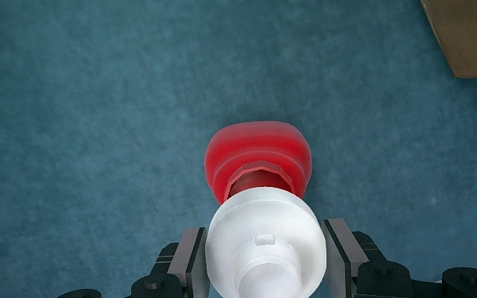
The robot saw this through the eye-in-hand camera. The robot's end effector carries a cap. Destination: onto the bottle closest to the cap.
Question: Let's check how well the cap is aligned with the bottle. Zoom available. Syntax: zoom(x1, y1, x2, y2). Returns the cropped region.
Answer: zoom(180, 48, 430, 298)
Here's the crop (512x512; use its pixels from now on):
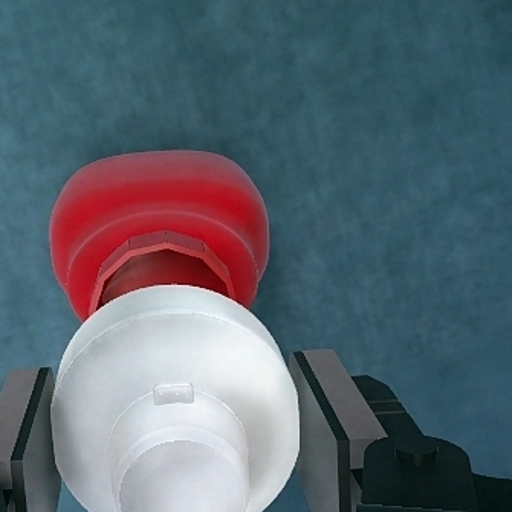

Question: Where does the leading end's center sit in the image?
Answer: (171, 394)

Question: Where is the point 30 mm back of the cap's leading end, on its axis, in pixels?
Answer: (179, 478)

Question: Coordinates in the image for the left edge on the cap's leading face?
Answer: (56, 402)

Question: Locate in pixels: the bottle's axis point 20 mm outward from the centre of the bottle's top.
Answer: (166, 345)

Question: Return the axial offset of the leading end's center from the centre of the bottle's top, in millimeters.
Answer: 52.3 mm

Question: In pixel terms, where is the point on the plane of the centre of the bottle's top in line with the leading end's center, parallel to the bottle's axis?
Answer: (165, 304)

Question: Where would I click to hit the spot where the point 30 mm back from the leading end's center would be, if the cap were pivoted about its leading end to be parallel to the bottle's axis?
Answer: (178, 477)

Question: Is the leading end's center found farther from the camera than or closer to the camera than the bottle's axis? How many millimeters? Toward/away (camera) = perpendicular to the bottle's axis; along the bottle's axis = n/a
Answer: Closer, 2.8 mm

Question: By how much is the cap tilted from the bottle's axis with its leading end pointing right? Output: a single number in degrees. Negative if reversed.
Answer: 0

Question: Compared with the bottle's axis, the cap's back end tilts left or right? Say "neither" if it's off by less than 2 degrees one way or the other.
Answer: neither
